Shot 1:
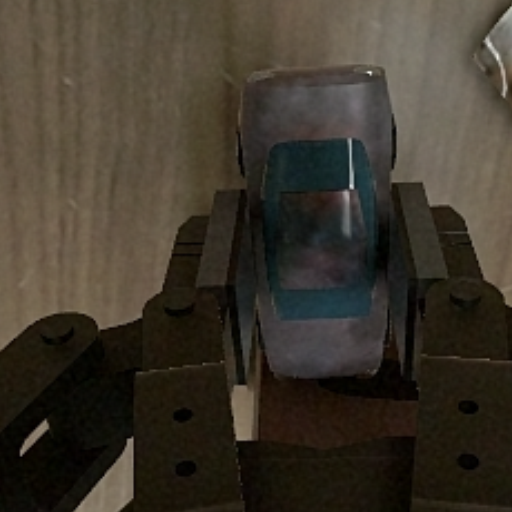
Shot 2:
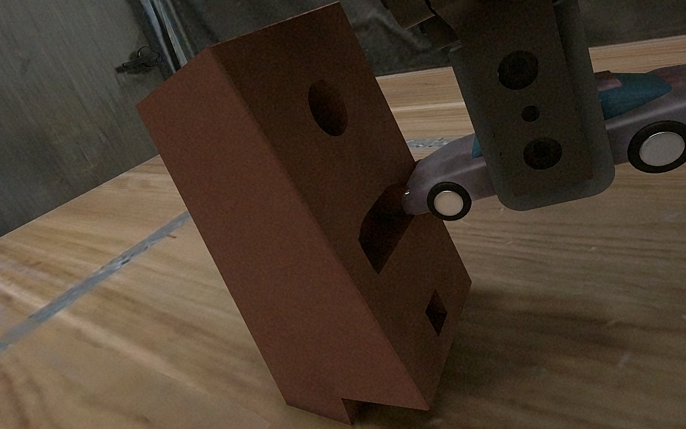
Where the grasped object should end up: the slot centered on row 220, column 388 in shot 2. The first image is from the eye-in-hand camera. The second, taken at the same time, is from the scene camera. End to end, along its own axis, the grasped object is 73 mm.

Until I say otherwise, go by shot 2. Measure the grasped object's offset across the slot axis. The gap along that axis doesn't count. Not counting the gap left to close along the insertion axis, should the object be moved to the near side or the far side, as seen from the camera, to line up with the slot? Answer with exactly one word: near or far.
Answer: near
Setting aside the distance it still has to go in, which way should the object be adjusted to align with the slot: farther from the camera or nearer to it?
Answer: Nearer
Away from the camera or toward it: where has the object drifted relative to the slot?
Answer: Away from it
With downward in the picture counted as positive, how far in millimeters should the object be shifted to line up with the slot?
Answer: +7.7 mm
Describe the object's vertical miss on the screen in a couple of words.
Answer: Too far up
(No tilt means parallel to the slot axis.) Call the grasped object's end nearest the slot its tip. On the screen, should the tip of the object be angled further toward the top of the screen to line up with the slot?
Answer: Yes
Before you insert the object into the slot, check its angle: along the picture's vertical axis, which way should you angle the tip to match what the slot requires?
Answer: Up
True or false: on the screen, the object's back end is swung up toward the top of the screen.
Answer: True
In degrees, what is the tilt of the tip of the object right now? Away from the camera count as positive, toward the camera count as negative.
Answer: -8.9°
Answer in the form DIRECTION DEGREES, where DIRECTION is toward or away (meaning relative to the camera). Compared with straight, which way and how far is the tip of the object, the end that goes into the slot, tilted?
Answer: toward 8.9
